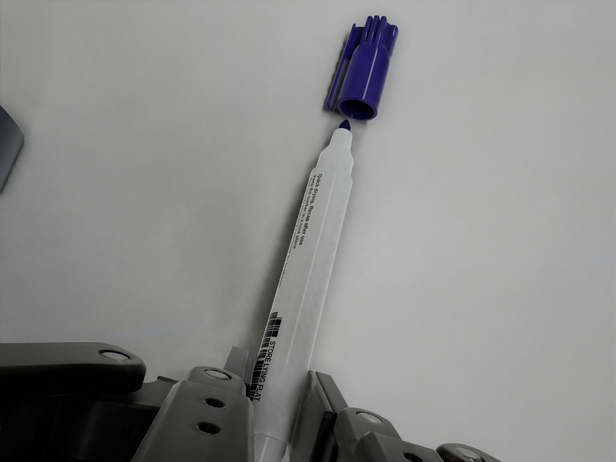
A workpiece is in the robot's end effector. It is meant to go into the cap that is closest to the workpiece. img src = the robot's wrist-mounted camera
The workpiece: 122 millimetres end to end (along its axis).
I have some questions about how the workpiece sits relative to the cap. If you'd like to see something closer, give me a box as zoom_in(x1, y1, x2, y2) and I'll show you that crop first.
zoom_in(300, 80, 400, 180)
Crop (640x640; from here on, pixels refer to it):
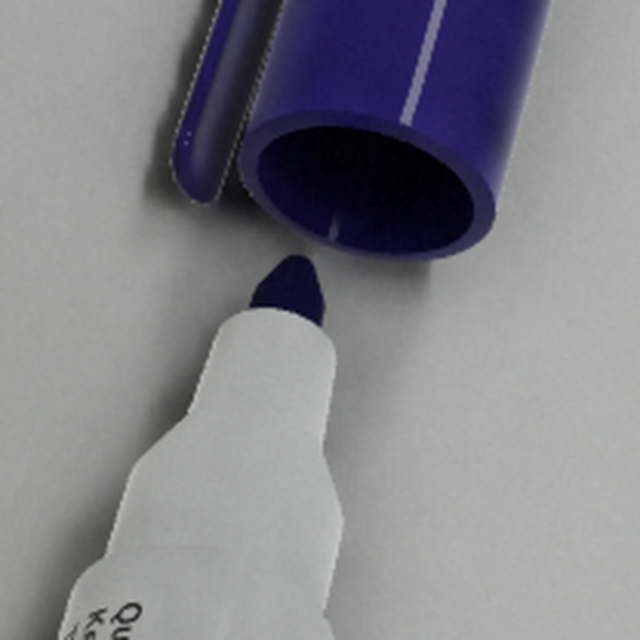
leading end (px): (299, 260)
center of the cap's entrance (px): (365, 191)
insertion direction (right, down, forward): [0.27, -0.93, 0.26]
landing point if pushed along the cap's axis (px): (317, 201)
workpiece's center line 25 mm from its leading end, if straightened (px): (190, 637)
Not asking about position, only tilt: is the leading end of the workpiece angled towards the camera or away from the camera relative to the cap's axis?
away
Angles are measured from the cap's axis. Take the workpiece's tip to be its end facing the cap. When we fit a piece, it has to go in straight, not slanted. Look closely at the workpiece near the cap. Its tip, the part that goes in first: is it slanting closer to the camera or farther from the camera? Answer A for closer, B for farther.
B
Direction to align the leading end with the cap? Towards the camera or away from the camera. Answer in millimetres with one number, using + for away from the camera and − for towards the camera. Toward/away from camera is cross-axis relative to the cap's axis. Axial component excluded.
-2.5
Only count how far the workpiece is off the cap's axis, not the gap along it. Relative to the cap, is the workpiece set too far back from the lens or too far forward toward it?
Too far back from the lens, 2.5 mm.
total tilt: 15°
